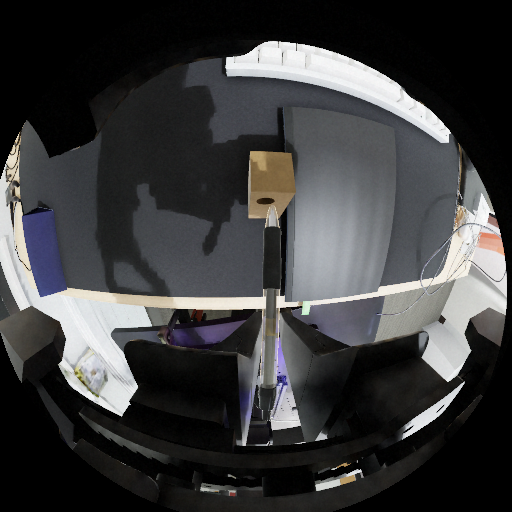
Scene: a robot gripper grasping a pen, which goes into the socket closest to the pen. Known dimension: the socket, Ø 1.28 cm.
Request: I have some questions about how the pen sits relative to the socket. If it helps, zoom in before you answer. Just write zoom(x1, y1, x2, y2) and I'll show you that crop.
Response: zoom(230, 180, 330, 280)
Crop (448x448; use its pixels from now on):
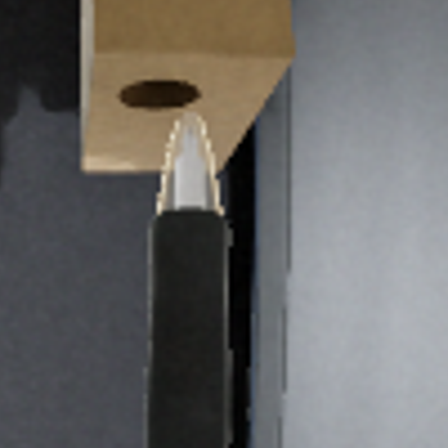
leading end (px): x=189, y=119
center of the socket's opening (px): x=159, y=95
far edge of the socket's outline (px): x=160, y=110
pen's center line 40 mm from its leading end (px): x=188, y=379
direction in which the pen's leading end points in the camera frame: [0.03, -0.97, 0.25]
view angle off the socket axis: 68.0°
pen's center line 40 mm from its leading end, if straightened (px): x=200, y=384
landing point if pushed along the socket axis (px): x=187, y=88

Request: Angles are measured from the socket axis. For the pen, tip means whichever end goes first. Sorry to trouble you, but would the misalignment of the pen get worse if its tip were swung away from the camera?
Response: Yes

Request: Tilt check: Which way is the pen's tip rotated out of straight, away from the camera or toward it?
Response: The tip is rotated 9.9° away from the camera.

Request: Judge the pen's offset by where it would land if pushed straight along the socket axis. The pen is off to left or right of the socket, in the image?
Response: Right

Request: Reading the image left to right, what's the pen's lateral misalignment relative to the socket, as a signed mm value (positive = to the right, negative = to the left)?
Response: +4.5 mm
